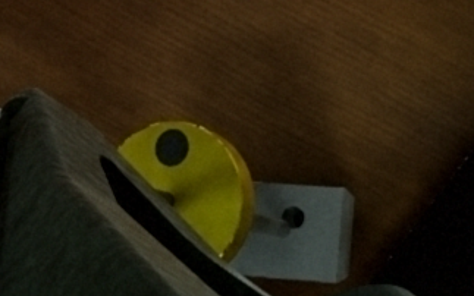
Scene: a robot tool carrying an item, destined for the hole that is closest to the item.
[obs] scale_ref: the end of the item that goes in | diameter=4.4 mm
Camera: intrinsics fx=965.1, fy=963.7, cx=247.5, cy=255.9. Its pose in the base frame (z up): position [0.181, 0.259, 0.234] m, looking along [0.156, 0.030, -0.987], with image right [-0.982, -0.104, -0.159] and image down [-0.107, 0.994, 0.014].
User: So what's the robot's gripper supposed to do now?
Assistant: Tilt the item's back end 13.3 degrees right and 4.1 degrees down in the image, pivoting on its leading end. Move the item 1.2 mm right and 3.3 mm up in the image. Then slide it straight in.
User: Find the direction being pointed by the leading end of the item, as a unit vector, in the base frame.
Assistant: [-0.24, 0.05, -0.97]
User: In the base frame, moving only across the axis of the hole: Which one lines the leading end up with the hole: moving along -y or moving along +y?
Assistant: -y
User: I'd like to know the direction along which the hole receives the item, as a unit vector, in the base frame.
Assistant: [0.00, 0.00, -1.00]
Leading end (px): (287, 231)
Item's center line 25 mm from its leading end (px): (248, 221)
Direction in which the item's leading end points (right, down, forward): [0.38, 0.06, 0.92]
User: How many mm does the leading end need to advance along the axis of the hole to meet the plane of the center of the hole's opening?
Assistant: Can't tell exactly from nearly end-on: probably 0 to 16 mm. A look from the side would help.
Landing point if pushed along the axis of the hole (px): (288, 231)
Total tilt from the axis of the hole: 14.0 degrees
